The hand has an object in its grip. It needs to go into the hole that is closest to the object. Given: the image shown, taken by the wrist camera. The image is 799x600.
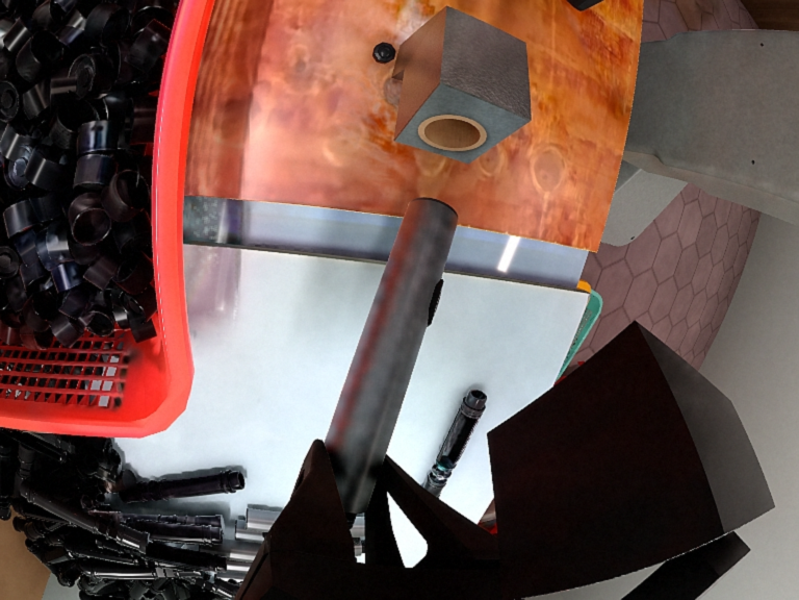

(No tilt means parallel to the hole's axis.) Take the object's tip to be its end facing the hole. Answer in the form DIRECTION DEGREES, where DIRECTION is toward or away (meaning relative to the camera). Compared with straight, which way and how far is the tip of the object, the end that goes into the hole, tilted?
away 13

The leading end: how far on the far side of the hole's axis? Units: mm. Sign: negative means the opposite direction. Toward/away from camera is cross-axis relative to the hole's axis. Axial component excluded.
+15.8
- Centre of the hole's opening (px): [452, 134]
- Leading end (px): [433, 212]
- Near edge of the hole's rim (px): [453, 118]
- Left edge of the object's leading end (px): [408, 206]
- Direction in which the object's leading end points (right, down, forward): [0.31, -0.91, 0.28]
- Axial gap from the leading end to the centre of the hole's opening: 36.5 mm
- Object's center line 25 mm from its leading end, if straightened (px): [428, 262]
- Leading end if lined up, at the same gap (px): [446, 202]
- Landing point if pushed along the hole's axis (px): [439, 148]
